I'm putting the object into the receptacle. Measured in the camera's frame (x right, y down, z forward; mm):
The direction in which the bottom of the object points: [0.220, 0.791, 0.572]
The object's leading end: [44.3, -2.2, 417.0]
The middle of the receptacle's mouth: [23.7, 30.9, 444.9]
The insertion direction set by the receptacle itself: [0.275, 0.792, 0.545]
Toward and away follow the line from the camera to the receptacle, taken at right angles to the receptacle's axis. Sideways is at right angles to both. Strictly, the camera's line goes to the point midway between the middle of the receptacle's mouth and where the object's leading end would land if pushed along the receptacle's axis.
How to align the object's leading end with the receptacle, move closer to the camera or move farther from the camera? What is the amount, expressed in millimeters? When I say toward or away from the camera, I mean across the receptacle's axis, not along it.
farther, 8 mm
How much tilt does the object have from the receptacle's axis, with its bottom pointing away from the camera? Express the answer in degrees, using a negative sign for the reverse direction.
1.6
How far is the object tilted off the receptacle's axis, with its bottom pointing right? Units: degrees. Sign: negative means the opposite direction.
-3.1
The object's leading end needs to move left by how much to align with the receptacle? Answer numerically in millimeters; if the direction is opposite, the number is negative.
31
